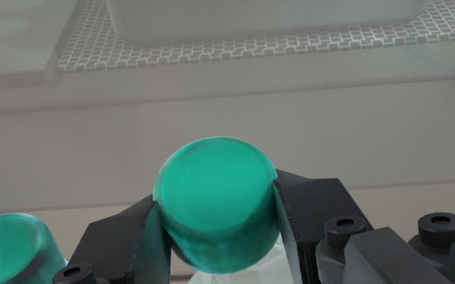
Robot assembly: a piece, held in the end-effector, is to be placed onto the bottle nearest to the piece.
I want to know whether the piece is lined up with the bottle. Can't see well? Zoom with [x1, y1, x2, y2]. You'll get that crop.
[120, 34, 370, 284]
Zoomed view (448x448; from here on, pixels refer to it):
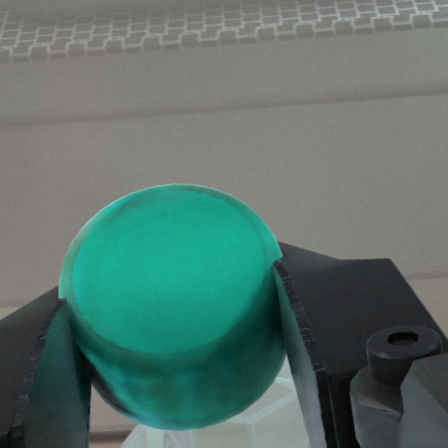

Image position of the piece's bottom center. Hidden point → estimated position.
x=184, y=332

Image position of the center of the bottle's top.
x=234, y=358

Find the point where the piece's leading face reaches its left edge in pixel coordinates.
x=81, y=347

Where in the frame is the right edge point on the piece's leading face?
x=289, y=317

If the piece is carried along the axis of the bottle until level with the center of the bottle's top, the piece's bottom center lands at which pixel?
x=191, y=376

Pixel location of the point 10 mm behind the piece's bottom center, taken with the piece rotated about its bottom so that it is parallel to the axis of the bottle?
x=178, y=285

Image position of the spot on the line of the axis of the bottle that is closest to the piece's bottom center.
x=230, y=314

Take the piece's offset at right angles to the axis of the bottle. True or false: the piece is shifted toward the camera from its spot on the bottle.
True

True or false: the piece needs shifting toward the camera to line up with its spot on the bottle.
False

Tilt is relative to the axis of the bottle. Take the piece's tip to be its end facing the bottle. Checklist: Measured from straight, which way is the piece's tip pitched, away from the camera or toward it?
The tip is pitched 12.2° away from the camera.

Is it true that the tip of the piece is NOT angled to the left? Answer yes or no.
yes

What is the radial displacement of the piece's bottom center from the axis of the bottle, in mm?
7
